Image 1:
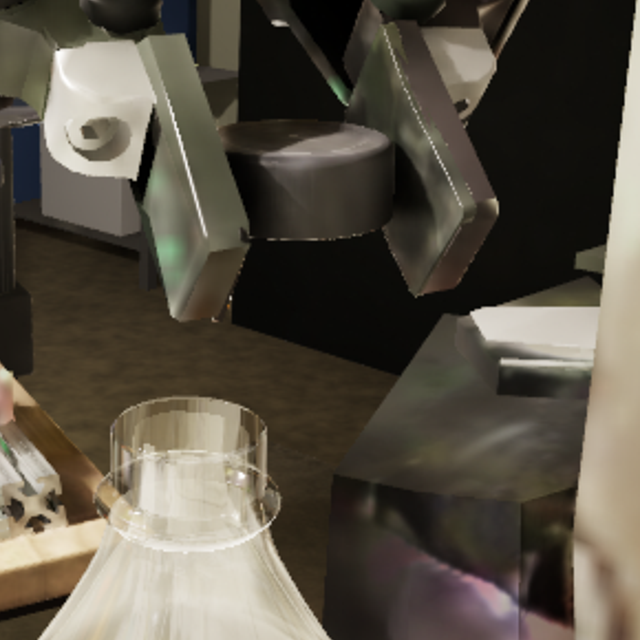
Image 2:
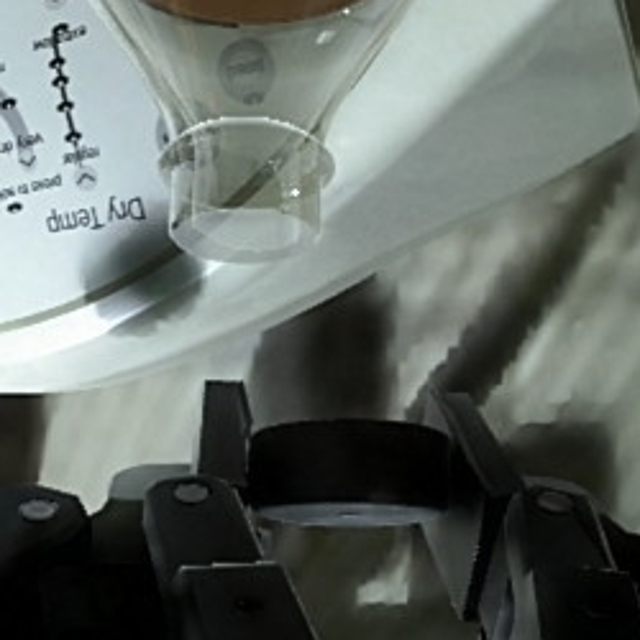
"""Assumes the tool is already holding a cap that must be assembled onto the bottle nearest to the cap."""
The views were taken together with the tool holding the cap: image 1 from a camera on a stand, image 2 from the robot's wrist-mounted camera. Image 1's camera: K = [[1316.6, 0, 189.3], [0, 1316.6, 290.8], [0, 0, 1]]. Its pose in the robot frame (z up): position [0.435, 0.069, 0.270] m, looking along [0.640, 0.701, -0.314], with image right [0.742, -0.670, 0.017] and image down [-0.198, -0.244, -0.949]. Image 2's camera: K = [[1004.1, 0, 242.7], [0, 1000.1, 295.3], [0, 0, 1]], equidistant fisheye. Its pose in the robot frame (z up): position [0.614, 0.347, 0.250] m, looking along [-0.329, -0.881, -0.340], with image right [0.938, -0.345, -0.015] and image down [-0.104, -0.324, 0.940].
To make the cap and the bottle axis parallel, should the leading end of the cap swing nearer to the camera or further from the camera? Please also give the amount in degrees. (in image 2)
0°
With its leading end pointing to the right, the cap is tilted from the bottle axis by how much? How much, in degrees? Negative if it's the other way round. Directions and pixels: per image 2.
1
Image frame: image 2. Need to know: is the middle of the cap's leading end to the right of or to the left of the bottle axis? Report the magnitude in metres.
right, 0.0162 m
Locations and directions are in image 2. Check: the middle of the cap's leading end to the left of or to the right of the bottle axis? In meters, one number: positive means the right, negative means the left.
0.0162
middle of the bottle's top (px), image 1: (189, 425)
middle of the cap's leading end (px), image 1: (292, 212)
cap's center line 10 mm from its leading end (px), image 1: (294, 148)
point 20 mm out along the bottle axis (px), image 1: (191, 303)
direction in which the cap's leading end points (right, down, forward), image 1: [0.00, 0.95, 0.32]
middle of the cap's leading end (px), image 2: (349, 439)
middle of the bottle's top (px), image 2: (245, 238)
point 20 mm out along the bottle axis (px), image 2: (243, 357)
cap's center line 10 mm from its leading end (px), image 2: (348, 504)
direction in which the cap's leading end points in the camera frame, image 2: [0.04, -0.94, 0.34]
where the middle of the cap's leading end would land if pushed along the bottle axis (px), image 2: (346, 240)
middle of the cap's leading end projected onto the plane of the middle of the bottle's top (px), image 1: (284, 411)
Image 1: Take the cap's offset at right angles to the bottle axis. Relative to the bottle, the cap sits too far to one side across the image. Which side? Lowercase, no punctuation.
right
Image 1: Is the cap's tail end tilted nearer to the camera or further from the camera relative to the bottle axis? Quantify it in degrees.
nearer, 1°
